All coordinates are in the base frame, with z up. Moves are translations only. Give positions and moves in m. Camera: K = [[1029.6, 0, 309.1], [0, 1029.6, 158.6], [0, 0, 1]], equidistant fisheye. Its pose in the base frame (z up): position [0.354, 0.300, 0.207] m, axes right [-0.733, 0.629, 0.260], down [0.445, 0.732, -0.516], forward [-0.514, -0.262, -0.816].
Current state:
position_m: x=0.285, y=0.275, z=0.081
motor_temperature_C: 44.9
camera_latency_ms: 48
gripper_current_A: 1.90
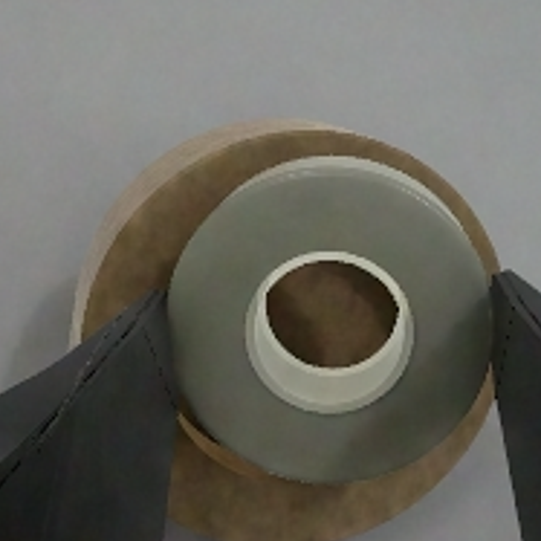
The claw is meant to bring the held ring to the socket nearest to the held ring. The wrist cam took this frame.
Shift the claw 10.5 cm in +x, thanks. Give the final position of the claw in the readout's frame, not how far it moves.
x=0.390, y=0.275, z=0.081
